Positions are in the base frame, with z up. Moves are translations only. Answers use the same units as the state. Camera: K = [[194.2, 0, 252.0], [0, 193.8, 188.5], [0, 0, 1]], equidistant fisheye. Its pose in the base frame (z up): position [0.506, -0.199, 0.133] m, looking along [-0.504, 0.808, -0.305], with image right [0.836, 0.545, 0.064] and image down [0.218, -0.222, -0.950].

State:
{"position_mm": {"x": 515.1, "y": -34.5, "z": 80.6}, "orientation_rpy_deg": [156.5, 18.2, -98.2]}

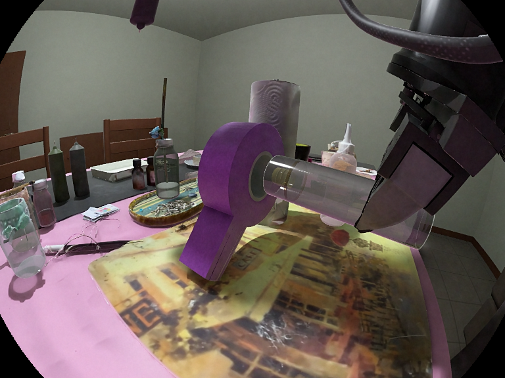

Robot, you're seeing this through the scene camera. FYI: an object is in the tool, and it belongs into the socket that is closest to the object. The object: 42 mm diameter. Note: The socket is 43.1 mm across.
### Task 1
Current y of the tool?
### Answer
-34.5 mm
